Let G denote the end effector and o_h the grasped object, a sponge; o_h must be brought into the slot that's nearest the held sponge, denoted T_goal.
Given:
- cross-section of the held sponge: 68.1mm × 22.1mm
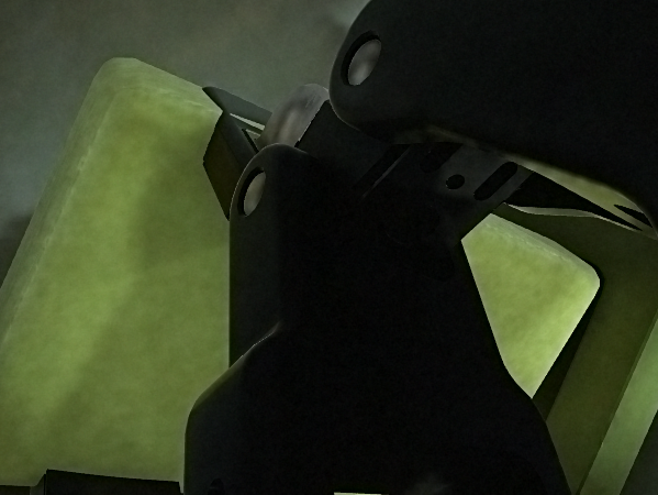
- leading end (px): [512, 371]
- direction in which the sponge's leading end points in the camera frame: [0.78, 0.32, 0.54]
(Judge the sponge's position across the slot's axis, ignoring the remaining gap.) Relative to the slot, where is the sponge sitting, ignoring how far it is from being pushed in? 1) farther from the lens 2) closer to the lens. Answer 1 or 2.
2
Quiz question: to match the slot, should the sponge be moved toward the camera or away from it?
Away from it
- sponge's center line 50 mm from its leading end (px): [355, 335]
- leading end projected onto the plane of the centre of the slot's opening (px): [523, 373]
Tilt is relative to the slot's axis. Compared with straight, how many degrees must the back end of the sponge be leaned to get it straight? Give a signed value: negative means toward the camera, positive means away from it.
-4°
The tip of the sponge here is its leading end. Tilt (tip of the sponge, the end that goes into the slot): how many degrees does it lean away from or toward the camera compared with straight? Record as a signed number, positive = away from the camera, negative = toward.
-4°
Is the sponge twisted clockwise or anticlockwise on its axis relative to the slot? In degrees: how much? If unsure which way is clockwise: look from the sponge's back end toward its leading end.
clockwise, 8°
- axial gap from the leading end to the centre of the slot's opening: 4.7 mm
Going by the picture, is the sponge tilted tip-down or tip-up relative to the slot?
tip-down
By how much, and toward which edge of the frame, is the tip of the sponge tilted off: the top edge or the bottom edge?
3° toward the bottom edge
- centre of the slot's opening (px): [514, 378]
